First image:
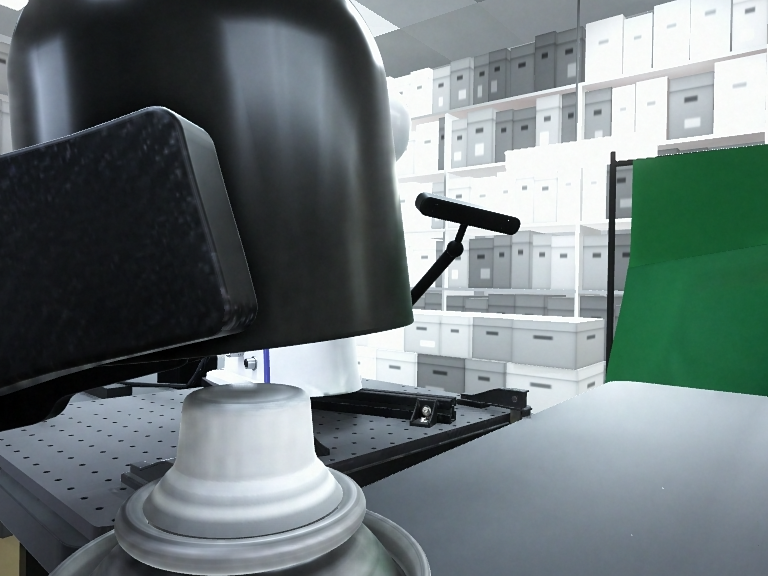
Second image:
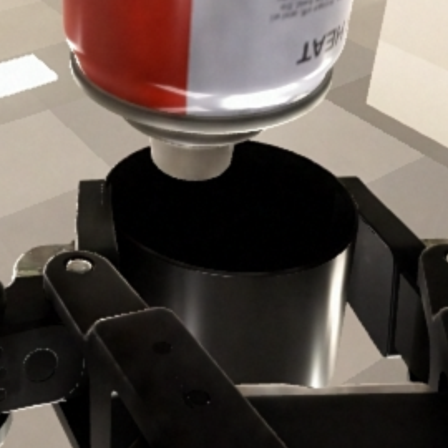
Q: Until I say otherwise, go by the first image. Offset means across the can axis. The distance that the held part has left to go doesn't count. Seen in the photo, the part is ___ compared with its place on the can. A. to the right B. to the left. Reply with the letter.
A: B
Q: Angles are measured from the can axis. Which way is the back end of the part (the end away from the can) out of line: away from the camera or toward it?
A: Away from the camera
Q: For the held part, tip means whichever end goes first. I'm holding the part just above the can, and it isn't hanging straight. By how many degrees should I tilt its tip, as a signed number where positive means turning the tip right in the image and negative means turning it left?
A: -6°
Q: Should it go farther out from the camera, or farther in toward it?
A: Farther in toward the camera, 8.1 mm.
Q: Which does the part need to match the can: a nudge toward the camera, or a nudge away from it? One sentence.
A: It needs a nudge toward the camera.
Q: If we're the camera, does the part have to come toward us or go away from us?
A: toward us
